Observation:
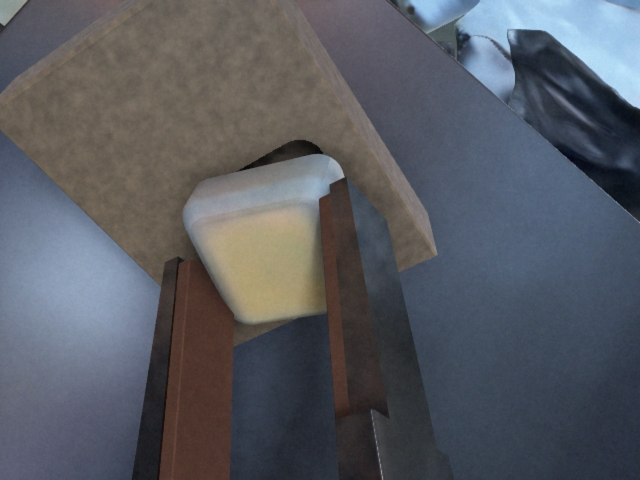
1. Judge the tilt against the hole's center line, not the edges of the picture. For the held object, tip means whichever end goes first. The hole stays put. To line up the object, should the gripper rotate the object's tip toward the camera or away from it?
Rotate the tip 2° toward the camera.

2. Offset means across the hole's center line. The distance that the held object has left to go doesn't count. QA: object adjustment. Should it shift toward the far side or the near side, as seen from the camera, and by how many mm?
Far side, 1.8 mm

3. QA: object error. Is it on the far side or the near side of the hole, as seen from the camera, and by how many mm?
Near side, 1.8 mm

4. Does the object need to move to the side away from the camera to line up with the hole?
Yes

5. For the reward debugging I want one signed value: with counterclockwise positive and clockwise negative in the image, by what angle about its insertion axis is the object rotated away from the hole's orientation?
-14°

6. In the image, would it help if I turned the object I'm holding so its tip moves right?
No

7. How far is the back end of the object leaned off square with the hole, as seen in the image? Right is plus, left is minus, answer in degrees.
-8°

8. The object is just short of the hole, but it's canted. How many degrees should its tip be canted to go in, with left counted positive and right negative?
+8°

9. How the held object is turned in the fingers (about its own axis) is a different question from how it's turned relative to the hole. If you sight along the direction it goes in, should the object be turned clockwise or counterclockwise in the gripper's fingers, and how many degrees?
Counterclockwise, 14 degrees

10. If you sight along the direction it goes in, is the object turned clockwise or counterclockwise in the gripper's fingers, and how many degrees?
Clockwise, 14 degrees
